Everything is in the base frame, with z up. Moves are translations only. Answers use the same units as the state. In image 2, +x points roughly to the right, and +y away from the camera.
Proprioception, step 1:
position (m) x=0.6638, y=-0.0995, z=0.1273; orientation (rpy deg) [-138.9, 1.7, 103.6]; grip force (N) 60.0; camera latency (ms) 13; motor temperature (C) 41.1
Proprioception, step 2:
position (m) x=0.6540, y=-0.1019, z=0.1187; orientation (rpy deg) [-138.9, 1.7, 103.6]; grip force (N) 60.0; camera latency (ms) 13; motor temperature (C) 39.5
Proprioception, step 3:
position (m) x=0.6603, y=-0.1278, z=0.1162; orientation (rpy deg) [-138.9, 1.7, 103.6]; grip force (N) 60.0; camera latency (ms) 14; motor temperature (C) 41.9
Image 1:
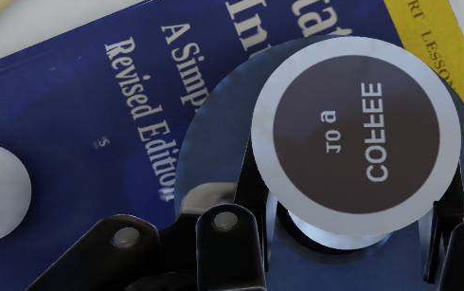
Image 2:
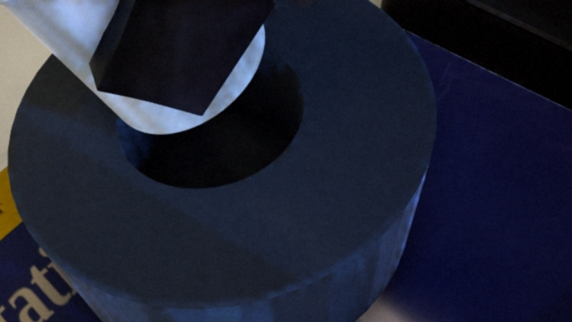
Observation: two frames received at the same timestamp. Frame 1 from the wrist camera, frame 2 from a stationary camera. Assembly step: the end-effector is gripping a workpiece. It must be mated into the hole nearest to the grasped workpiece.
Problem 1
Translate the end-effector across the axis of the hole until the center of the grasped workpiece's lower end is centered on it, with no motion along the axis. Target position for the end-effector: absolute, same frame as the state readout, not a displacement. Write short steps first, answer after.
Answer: Now at x=0.6603, y=-0.1278, z=0.1162
Move by x=0.0028, y=-0.0032, z=0.0000
x: 0.6603 + 0.0028 = 0.6631
y: -0.1278 - 0.0032 = -0.1310
z: 0.1162 + 0.0000 = 0.1162
Answer: x=0.6631, y=-0.1310, z=0.1162
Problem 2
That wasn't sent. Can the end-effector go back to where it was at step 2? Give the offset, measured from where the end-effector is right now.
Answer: x=-0.0063, y=0.0259, z=0.0025
